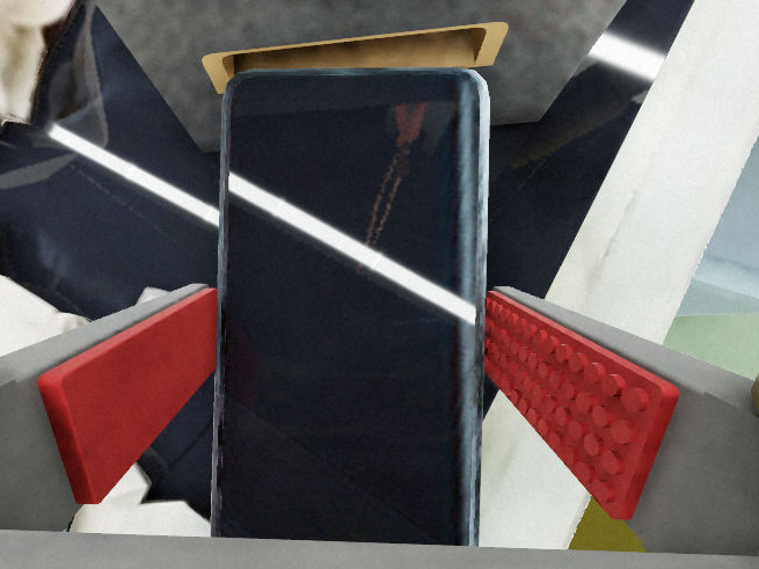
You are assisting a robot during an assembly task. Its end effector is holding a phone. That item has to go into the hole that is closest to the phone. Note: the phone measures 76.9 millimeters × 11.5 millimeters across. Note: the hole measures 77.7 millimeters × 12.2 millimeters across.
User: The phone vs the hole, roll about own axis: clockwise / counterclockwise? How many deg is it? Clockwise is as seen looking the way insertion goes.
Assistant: Clockwise, 1.4°
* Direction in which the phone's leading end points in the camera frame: [0.02, -1.00, 0.05]
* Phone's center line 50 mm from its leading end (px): [350, 243]
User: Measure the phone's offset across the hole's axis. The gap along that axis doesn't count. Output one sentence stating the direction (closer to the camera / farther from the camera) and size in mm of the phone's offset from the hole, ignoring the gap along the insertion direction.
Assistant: The phone is 1 mm closer to the camera.
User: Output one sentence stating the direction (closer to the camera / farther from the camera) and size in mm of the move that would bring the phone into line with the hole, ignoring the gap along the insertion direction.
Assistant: Move it 1 mm farther from the camera.
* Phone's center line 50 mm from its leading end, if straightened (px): [363, 239]
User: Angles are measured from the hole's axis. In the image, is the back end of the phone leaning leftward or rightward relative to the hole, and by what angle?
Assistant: Leftward, 4.6°
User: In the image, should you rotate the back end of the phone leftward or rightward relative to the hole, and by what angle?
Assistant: Rightward, 4.6°
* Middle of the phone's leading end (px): [353, 79]
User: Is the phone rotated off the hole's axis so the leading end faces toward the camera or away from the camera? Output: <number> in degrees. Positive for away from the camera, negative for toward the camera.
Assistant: -3.3
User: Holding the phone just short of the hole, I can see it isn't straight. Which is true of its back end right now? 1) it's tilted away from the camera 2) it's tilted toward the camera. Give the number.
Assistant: 1
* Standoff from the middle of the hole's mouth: 7 mm
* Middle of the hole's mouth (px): [351, 60]
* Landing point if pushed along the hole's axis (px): [352, 58]
